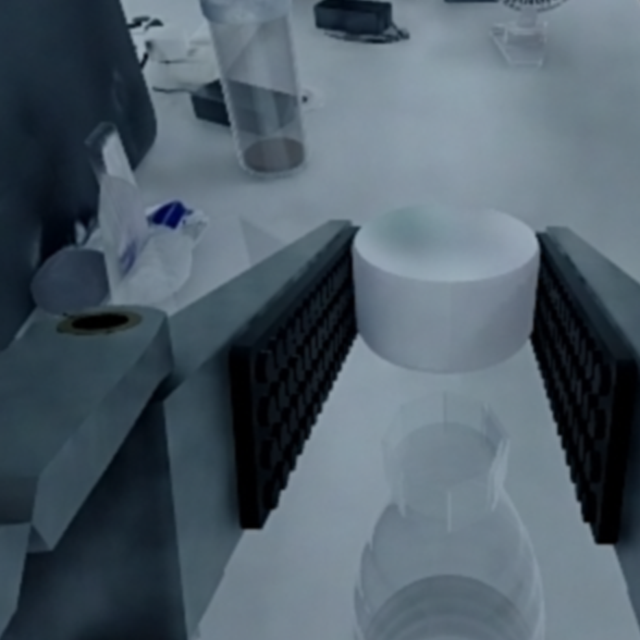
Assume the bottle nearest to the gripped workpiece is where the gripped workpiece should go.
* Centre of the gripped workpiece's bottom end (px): (444, 326)
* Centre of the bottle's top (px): (444, 438)
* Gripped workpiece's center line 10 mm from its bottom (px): (445, 280)
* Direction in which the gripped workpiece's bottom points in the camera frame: [-0.02, 0.86, 0.52]
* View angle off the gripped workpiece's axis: 58 degrees
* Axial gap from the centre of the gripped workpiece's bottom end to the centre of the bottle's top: 30.5 mm
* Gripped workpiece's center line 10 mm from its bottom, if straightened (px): (444, 286)
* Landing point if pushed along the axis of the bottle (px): (444, 427)
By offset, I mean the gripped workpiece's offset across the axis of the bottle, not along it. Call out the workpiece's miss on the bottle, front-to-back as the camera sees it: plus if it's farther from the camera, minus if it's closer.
+3.0 mm
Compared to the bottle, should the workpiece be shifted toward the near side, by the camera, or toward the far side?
Toward the near side, 3.0 mm.
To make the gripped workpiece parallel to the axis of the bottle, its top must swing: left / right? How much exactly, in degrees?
Left, 1 degree
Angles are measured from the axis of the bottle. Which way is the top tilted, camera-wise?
Away from the camera.
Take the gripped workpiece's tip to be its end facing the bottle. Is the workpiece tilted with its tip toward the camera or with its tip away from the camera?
It's tilted 11° with its tip toward the camera.
